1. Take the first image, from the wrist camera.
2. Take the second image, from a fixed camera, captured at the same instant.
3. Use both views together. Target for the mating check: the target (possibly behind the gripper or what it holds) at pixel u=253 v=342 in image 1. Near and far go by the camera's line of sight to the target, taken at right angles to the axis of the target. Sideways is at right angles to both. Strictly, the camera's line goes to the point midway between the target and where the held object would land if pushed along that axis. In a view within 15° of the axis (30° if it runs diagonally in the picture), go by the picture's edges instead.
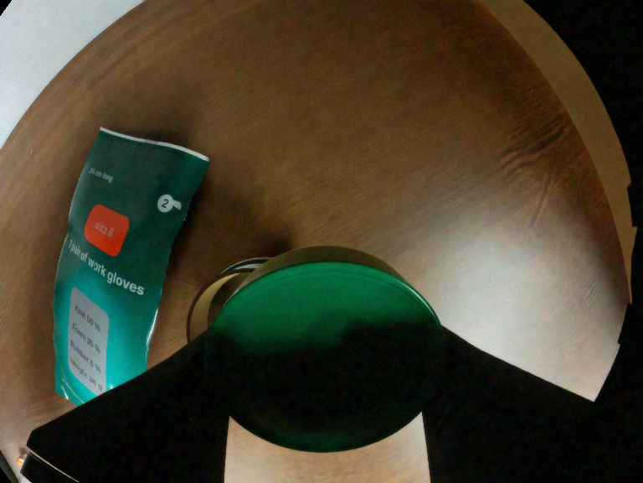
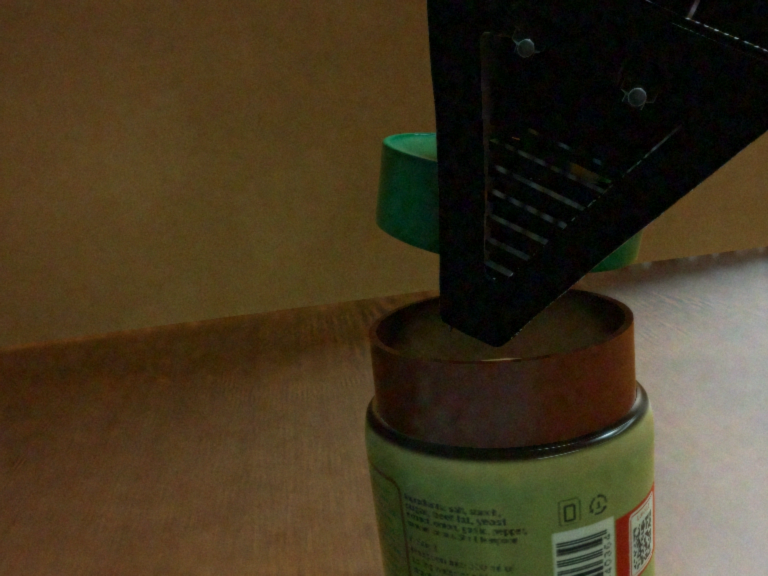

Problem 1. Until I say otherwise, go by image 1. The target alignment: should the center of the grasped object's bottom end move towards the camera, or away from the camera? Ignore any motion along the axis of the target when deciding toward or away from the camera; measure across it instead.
away

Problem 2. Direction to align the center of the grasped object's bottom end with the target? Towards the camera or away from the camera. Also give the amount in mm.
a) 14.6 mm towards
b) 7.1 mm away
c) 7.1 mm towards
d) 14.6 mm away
d

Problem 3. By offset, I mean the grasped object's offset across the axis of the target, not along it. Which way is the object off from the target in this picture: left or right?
right

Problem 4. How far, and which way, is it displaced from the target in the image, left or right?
24.0 mm right

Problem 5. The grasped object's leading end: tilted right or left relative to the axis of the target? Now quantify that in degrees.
5° left

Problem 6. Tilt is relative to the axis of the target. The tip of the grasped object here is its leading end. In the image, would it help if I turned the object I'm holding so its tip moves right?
Yes

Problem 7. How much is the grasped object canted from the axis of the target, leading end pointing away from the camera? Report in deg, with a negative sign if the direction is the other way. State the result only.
-12

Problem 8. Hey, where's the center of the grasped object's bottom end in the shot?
(324, 344)

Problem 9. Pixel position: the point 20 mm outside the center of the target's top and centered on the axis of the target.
(238, 361)

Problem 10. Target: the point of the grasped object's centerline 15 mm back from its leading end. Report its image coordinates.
(326, 372)

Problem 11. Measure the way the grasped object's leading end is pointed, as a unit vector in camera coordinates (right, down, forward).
[-0.02, -0.18, 0.98]

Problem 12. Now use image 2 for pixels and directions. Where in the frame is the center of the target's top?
(497, 319)

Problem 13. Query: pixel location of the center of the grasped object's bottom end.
(504, 233)

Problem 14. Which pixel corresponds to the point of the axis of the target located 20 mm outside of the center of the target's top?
(491, 233)

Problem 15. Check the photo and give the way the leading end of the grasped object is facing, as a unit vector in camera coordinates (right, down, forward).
[-0.11, 0.95, 0.31]

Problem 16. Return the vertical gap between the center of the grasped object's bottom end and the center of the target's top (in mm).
14.5

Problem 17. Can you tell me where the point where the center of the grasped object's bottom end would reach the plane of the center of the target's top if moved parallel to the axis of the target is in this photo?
(507, 288)

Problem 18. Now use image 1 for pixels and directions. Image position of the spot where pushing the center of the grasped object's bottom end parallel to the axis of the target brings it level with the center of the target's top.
(324, 332)
